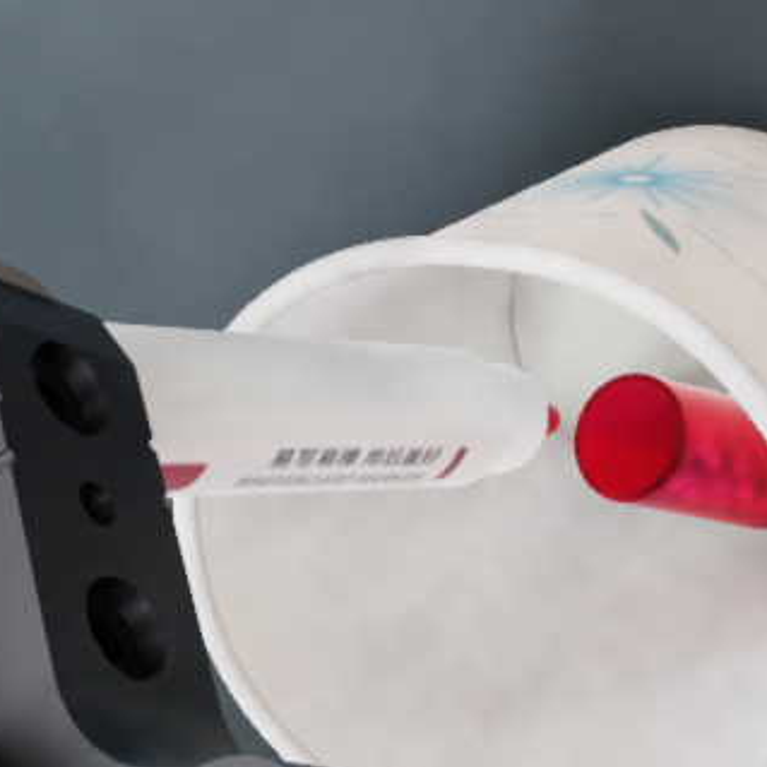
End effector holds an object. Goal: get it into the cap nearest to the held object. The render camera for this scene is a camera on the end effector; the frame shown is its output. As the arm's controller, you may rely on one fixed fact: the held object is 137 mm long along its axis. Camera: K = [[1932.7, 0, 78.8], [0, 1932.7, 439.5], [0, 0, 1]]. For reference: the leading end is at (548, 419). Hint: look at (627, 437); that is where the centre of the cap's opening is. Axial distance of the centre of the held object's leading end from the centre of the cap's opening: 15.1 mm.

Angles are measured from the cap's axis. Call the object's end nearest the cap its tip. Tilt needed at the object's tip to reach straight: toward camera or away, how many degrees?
Toward, 14°
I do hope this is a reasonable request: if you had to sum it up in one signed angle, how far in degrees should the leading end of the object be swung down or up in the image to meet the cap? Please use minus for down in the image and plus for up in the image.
-5°
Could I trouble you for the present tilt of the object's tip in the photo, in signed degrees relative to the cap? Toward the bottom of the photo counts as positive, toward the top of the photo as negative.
-5°
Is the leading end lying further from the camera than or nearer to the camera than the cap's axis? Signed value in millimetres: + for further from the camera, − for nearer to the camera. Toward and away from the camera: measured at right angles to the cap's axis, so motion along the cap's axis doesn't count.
0.2
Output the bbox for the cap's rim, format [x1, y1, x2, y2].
[579, 381, 677, 493]
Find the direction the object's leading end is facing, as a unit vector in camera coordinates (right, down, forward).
[0.62, 0.00, 0.78]
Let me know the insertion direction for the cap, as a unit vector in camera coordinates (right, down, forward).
[0.77, 0.13, 0.63]
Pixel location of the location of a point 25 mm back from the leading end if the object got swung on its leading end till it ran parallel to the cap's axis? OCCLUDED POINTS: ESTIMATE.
(403, 386)
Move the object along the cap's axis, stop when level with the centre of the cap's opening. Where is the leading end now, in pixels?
(626, 436)
